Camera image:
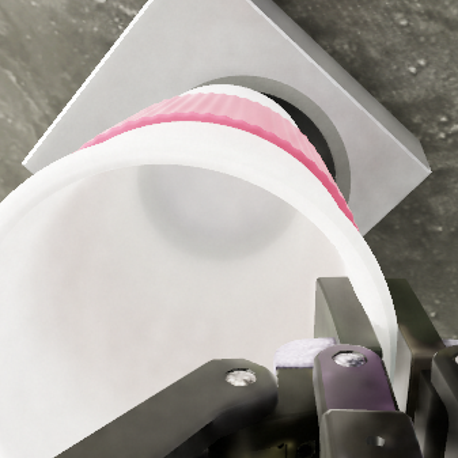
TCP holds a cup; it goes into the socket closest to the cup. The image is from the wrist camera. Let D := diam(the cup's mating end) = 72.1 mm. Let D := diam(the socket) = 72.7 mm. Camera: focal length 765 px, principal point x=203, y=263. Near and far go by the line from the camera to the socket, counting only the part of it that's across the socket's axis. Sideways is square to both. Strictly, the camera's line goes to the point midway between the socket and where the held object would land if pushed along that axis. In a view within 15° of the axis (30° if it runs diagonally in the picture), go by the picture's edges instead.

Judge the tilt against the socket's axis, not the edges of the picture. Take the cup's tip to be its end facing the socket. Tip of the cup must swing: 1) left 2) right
2
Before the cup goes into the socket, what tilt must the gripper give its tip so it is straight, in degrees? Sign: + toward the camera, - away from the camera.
+3°
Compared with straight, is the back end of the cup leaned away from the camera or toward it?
Toward the camera
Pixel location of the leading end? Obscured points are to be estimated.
x=222, y=172
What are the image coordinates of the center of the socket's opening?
x=243, y=182
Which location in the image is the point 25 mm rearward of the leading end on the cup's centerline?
x=217, y=188
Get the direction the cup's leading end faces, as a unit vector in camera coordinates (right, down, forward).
[0.09, -0.35, 0.93]
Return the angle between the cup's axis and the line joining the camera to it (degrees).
14
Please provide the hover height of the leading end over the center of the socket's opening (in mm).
3.9
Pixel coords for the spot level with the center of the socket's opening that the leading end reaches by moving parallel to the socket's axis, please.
x=223, y=169
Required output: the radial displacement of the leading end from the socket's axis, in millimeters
9.4
